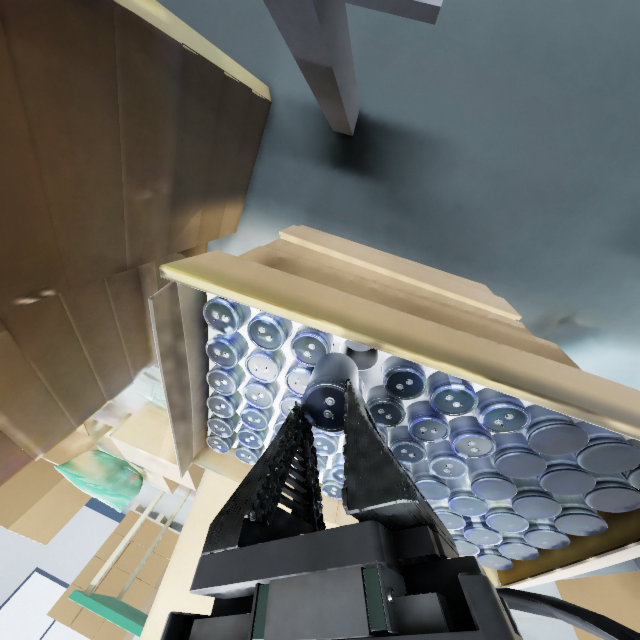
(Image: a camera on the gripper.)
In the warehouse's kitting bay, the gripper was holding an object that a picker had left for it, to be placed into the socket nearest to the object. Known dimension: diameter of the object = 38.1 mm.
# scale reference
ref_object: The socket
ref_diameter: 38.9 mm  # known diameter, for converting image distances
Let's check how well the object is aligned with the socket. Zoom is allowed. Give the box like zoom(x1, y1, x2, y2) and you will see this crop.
zoom(250, 290, 400, 440)
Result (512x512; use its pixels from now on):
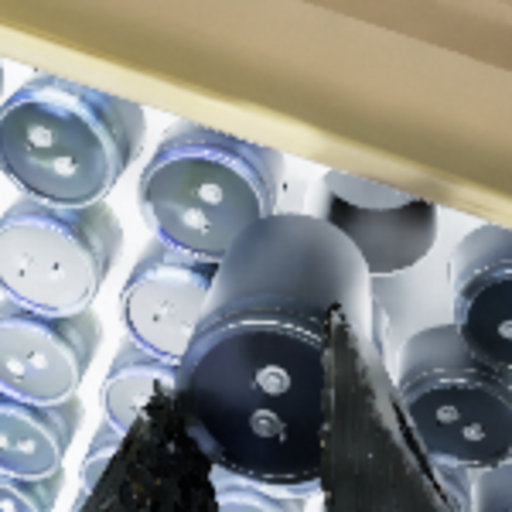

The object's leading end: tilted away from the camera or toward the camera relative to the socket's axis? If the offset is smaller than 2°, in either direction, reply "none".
away

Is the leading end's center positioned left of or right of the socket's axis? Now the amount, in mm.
17 mm left

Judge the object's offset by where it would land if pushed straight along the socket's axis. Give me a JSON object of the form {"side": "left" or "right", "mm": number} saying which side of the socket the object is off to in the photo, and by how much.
{"side": "left", "mm": 17}

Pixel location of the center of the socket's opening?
(369, 221)

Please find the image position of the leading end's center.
(293, 280)

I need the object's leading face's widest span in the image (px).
150

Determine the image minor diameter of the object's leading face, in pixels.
133

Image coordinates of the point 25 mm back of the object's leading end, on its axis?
(283, 334)

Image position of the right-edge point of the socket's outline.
(439, 233)

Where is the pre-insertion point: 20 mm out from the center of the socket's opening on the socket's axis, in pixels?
(365, 265)

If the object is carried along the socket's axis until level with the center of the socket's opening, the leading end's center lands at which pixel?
(309, 209)

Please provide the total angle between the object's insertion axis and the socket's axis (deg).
12.8
